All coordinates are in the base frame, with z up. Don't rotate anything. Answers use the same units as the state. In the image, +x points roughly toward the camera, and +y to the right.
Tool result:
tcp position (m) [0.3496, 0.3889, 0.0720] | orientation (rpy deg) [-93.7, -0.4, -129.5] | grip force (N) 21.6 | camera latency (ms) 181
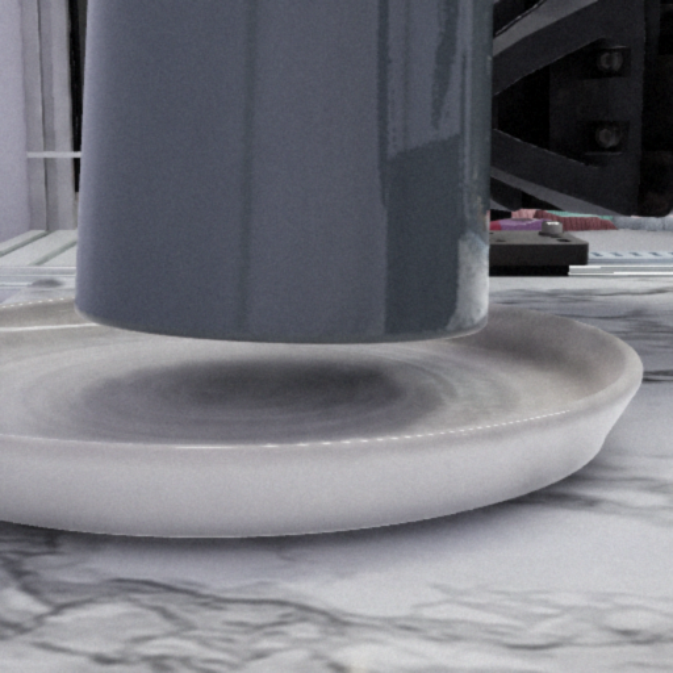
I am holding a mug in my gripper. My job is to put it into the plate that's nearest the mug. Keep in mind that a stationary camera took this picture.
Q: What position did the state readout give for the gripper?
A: [0.3496, 0.3889, 0.0720]
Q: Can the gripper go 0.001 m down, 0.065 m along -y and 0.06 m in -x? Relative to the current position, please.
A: [-0.0600, -0.0650, -0.0010]
